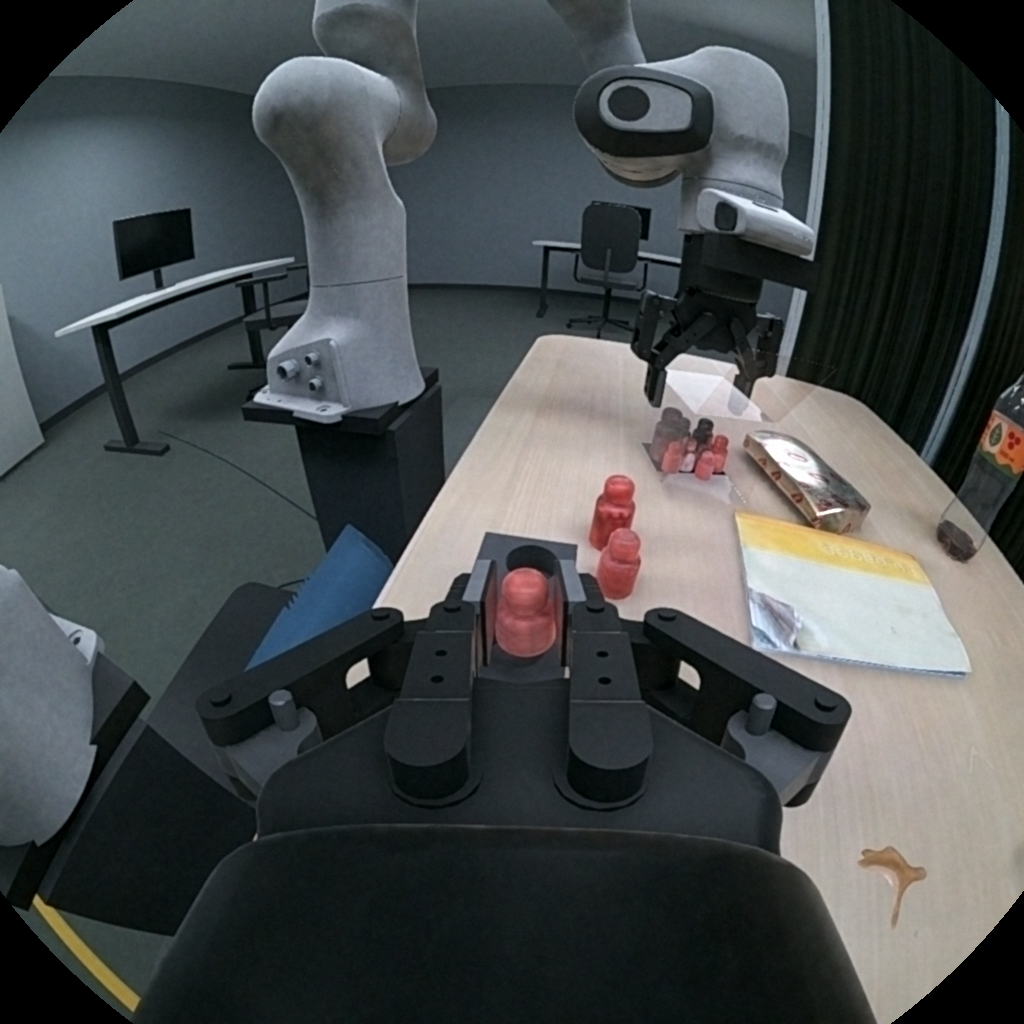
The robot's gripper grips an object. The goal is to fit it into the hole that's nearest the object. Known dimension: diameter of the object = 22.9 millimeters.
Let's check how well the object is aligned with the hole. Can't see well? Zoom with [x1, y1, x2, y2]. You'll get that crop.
[400, 560, 630, 790]
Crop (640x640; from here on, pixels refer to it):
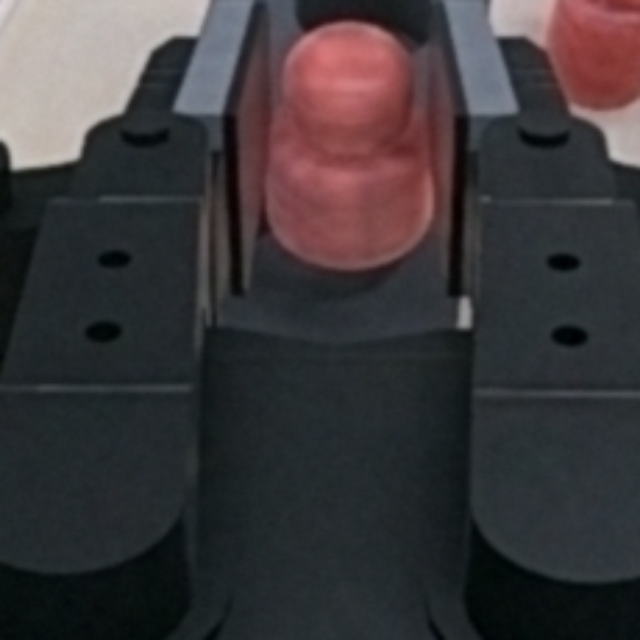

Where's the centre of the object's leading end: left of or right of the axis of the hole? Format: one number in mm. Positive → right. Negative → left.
3.7

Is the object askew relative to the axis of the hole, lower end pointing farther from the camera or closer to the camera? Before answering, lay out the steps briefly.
If it were straight, the object would be seen about 37° from end-on
It's seen about 41° from end-on
Its rear end leans 41 - 37 = 4° farther from the camera, so its lower end points closer to the camera
=> closer

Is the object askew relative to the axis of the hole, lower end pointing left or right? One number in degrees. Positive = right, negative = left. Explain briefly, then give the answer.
Lower end at [349, 208]
20 mm back along its center line: [348, 105]
If it were straight, that would be at [359, 113]
The difference has a component of 11.3 px left
At about 7.82 px/mm, that's 11.3 / 7.82 = 1.4 mm
Its rear end leans asin(1.4 / 20) = 4° that way, so its lower end points right
=> 4

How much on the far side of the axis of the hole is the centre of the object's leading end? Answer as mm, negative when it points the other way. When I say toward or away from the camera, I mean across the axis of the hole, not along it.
-13.8

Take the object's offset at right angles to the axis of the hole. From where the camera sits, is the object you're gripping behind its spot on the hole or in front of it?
In front
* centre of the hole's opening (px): [322, 226]
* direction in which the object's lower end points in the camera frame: [0.02, 0.84, 0.54]
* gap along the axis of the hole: 23.4 mm
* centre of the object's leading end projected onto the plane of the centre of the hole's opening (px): [339, 299]
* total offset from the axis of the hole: 14.2 mm
